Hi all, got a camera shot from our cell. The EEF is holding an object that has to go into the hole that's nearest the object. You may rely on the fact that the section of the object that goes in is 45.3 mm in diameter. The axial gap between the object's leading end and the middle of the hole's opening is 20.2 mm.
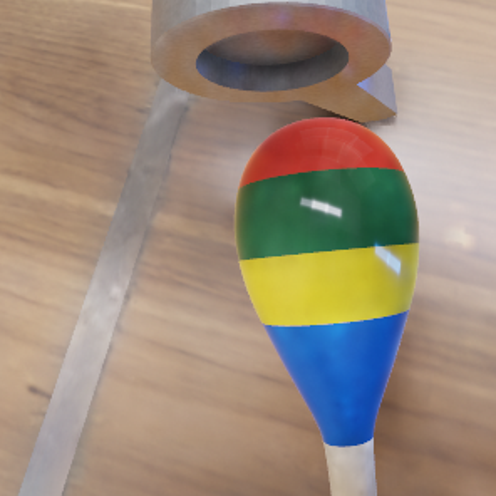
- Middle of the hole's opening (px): x=273, y=64
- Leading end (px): x=315, y=122
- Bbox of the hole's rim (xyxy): [195, 29, 348, 91]
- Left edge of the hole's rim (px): x=197, y=70
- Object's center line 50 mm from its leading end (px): x=331, y=282
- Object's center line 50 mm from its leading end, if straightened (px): x=328, y=283
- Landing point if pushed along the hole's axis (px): x=310, y=67
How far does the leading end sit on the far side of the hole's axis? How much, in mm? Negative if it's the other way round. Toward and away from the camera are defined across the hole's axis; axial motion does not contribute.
4.1
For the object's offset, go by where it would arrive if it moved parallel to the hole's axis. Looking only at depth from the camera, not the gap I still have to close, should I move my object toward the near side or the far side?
Toward the near side.
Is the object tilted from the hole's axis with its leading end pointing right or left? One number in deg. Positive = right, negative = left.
-1
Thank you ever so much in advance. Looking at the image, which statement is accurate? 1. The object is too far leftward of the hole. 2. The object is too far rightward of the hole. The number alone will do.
2
